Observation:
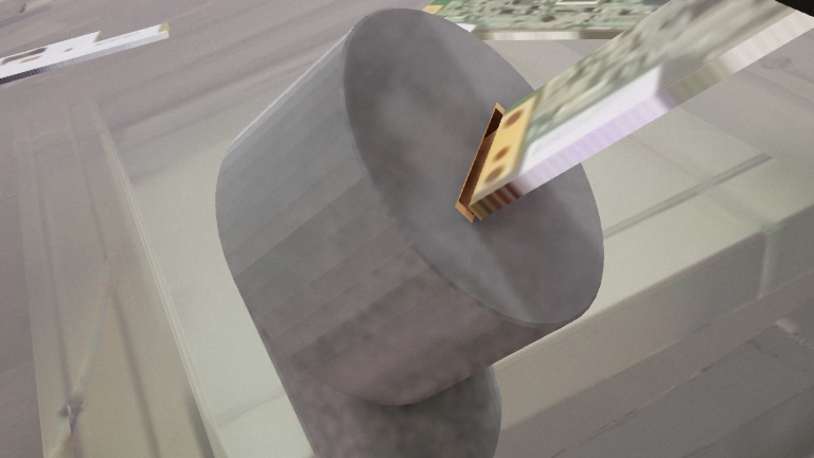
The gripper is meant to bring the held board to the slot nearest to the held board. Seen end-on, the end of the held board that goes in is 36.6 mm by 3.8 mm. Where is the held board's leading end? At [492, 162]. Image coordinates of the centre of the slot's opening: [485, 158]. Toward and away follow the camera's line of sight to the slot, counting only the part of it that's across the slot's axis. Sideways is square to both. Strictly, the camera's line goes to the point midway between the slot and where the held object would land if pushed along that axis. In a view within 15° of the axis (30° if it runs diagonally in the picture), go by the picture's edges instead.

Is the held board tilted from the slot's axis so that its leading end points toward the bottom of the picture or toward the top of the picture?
up
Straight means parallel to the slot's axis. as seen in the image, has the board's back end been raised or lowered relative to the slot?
it's been lowered.
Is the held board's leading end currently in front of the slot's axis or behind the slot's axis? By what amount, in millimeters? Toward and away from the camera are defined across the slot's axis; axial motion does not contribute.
in front, 0.9 mm
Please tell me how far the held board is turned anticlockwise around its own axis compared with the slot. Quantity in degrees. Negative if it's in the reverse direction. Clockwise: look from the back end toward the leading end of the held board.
1
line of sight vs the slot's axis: 59°
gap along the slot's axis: 1.3 mm
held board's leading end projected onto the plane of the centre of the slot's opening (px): [488, 165]
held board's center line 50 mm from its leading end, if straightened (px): [685, 26]
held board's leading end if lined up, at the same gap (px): [489, 155]
